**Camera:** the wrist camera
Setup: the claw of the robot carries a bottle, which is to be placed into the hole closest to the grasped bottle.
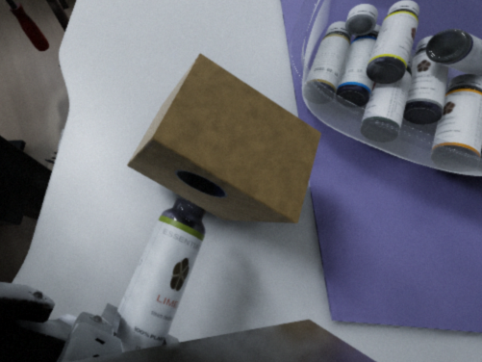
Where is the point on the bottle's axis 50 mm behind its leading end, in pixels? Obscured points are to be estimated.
[145, 315]

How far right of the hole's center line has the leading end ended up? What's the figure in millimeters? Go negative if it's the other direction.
-0.2

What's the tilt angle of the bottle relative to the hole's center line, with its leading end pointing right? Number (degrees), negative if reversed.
-1.4

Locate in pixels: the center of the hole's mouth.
[200, 184]

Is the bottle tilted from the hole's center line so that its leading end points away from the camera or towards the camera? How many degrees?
Towards, 1.3°

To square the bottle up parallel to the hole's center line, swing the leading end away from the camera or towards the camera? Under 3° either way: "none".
none

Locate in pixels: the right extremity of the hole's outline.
[224, 195]

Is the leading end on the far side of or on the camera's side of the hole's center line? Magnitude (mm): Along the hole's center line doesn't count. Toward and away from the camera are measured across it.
Far side, 2.1 mm

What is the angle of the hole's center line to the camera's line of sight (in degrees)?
75.3°

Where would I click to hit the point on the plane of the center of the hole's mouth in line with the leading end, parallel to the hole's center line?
[199, 185]

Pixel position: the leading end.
[190, 205]
